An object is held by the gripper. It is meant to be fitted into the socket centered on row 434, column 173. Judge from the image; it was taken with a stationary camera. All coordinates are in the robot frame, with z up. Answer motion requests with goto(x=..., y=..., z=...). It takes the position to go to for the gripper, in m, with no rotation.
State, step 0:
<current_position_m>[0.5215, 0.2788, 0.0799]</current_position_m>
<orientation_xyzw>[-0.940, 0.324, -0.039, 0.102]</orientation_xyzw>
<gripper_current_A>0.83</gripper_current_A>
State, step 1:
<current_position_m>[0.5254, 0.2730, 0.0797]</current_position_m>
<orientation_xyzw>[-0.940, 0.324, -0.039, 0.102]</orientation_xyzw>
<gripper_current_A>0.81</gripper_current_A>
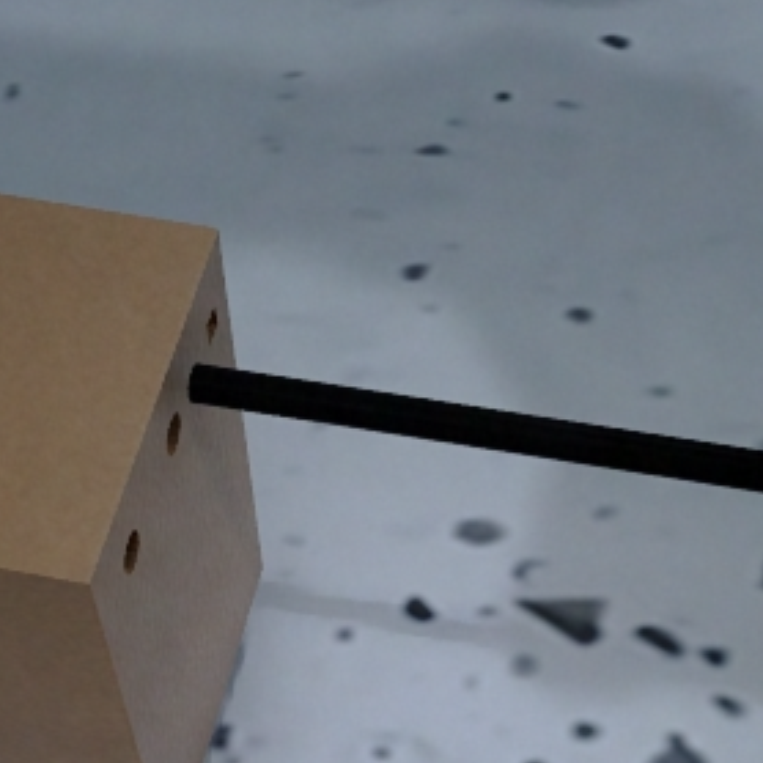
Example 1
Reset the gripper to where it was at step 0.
goto(x=0.5215, y=0.2788, z=0.0799)
